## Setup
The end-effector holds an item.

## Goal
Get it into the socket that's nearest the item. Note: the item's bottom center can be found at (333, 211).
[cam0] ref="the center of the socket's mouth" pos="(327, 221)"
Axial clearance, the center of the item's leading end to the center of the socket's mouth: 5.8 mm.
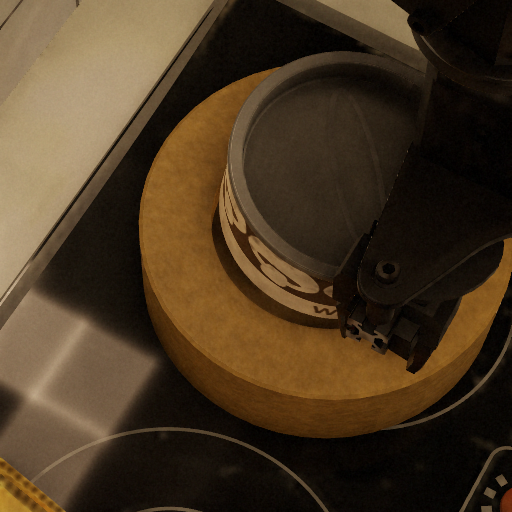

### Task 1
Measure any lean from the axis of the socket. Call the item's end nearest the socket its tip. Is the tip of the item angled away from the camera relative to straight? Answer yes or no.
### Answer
yes
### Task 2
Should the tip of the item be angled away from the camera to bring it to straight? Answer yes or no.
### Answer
no
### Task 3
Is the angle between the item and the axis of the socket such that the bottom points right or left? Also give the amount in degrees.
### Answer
left, 6.9°
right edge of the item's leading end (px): (444, 234)
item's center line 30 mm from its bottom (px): (355, 164)
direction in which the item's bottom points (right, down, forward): [-0.14, 0.37, 0.92]
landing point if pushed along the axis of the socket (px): (331, 220)
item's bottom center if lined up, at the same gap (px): (329, 211)
